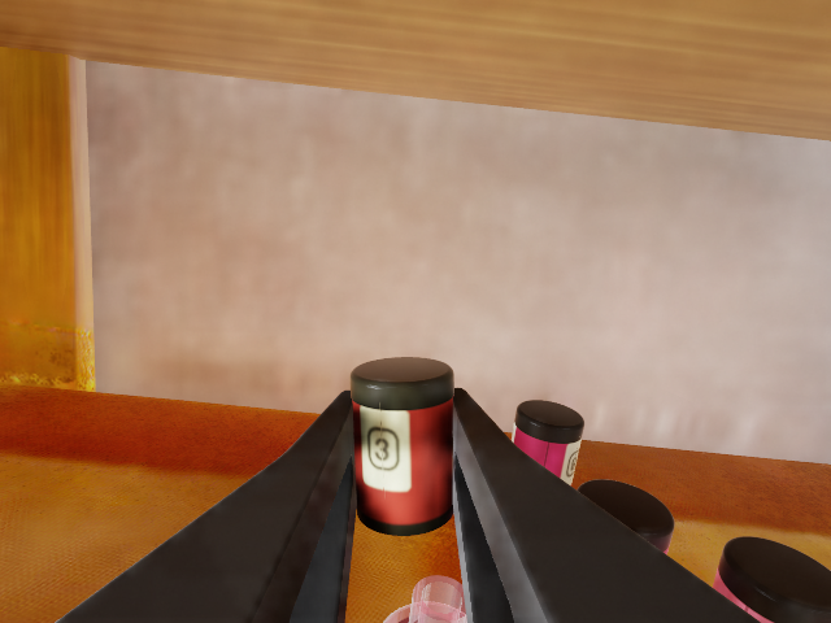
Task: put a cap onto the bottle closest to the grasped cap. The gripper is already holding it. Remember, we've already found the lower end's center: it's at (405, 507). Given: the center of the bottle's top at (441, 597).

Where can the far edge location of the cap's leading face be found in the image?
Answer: (411, 483)
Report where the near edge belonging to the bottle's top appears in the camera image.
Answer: (440, 620)
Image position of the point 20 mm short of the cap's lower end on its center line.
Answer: (403, 421)
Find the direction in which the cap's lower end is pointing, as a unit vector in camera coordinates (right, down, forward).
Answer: [0.02, 0.99, 0.16]
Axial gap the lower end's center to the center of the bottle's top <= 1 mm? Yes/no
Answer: no
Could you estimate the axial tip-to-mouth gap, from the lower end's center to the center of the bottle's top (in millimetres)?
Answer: 18.2
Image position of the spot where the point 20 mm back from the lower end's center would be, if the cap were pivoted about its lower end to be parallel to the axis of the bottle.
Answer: (416, 424)
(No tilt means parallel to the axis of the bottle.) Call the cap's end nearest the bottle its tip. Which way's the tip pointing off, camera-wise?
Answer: Toward the camera.
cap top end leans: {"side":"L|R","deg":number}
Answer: {"side":"L","deg":8}
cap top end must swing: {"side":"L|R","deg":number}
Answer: {"side":"R","deg":8}
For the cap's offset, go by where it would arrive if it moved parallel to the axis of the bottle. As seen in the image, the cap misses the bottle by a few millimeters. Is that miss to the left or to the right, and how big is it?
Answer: To the left, 10.6 mm
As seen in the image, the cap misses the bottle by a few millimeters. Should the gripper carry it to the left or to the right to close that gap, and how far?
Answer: To the right, 10.6 mm
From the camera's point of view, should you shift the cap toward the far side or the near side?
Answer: The near side
